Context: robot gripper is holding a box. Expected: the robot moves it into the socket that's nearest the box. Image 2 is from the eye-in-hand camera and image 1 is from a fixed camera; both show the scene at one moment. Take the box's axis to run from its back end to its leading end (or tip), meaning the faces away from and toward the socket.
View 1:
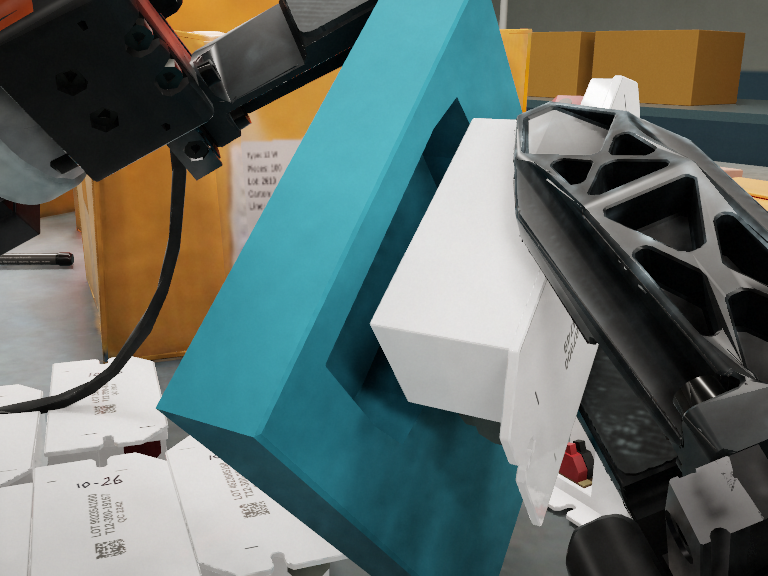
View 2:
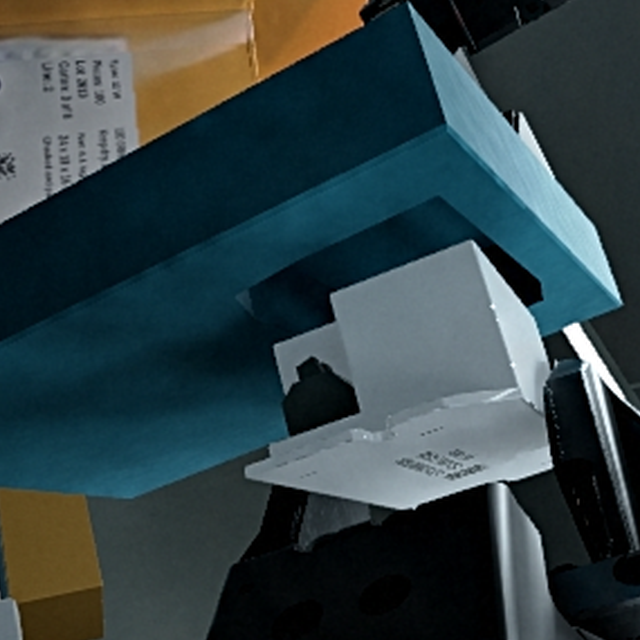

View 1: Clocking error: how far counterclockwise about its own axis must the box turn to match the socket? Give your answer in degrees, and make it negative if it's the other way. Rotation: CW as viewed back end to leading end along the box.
6

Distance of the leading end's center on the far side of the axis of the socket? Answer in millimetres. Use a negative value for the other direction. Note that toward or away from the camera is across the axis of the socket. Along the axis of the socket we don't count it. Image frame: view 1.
4.9

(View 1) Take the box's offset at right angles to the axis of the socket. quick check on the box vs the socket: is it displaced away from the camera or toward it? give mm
away from the camera, 4.9 mm

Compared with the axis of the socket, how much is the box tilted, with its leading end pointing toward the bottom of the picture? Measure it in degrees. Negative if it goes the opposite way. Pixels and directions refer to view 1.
1

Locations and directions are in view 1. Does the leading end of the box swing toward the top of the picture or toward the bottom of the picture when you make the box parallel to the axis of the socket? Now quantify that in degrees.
1 degree up
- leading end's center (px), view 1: (460, 257)
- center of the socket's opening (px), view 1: (430, 271)
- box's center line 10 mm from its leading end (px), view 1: (508, 263)
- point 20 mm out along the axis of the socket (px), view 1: (528, 286)
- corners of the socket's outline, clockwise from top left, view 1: (457, 76), (502, 206), (403, 460), (324, 365)
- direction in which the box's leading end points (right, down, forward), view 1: [-0.87, -0.13, 0.47]
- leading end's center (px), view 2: (411, 330)
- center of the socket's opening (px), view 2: (405, 299)
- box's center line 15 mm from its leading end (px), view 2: (435, 406)
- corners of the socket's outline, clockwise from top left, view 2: (209, 301), (438, 195), (559, 297), (382, 369)
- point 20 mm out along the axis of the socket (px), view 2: (435, 404)
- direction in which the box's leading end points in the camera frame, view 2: [-0.26, -0.92, 0.30]
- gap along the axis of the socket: 3.8 mm
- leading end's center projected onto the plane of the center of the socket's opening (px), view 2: (406, 310)
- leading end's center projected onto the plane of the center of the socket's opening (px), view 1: (443, 255)
